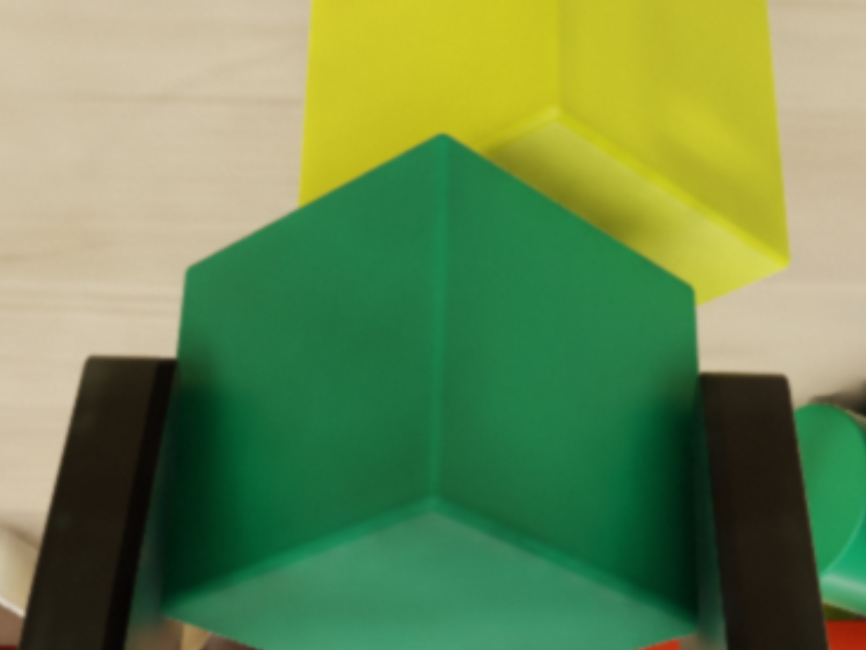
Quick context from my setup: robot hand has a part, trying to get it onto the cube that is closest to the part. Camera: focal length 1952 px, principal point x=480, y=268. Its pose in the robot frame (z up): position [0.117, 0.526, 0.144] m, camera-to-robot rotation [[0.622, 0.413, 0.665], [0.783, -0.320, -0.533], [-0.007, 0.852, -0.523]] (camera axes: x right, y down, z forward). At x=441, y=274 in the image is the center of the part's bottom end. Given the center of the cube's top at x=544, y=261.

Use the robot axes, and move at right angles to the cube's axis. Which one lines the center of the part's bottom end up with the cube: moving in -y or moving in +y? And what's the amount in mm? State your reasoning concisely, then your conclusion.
Move right ≈ 8.3 mm, along [0.62, 0.79, 0.00]
Move away from the camera ≈ 2.8 mm, along [0.79, -0.62, 0.00]
y: 8.3 × 0.79 + 2.8 × -0.62 = 4.8 mm
Answer: 4.8 mm +y
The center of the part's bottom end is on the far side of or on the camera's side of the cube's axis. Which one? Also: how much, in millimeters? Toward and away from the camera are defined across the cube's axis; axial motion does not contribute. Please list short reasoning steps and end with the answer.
Leading end at x=441, y=274, cube at x=544, y=261
Gap along the axis ≈ 3.0 mm
Pushed straight on, it lands at x=442, y=242
Its miss has a component of 18.1 px towards the camera
Scale that way ≈ 6.53 px/mm
Offset = 18.1 / 6.53 = 2.8 mm
Answer: 2.8 mm to the camera's side
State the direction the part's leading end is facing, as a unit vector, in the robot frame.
[0.00, 0.01, -1.00]
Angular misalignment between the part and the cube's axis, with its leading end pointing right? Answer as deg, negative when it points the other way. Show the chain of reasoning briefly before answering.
Leading end at x=441, y=274
20 mm back along its center line: x=435, y=504
If it were straight, that would be at x=436, y=503
The difference has a component of 1.8 px left
At about 13.41 px/mm, that's 1.8 / 13.41 = 0.1 mm
Its tail end leans asin(0.1 / 20) = 0° that way
Answer: 0
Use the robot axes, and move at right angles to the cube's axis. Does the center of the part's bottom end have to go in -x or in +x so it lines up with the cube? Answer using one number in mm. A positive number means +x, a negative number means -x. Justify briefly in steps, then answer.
Move right ≈ 8.3 mm, along [0.62, 0.79, 0.00]
Move away from the camera ≈ 2.8 mm, along [0.79, -0.62, 0.00]
x: 8.3 × 0.62 + 2.8 × 0.79 = 7.4 mm
Answer: 7.4
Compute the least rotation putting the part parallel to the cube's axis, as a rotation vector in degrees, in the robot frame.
[-1, 0, 0]
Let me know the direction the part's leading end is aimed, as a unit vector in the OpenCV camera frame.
[0.01, -0.86, 0.52]
